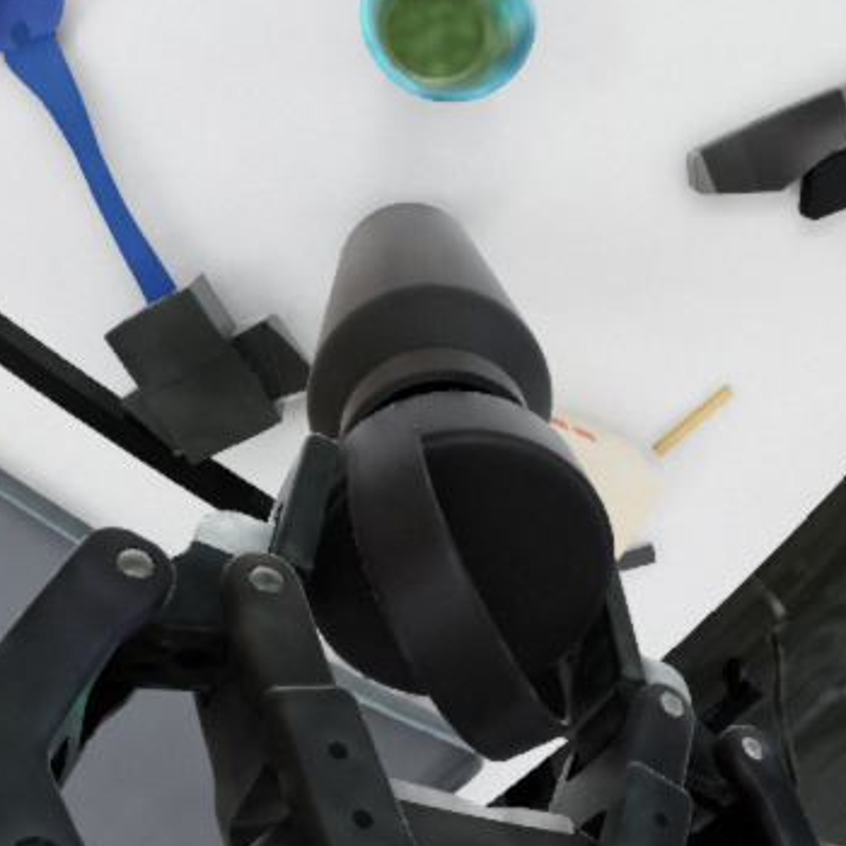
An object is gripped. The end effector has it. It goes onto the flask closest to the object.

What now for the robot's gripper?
Swing the object's tail end 3 deg further from the camera, pivoting on its leading end. Move the object 3 mm further from the camera. Then guide it straight on.

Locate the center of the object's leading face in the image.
(450, 523)

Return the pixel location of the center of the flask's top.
(440, 466)

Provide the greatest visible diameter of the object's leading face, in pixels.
279 px

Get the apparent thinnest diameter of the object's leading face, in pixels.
243 px

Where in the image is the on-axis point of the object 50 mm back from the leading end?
(480, 676)

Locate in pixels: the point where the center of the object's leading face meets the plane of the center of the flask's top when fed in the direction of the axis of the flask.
(439, 457)

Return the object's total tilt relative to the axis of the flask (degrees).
4 deg
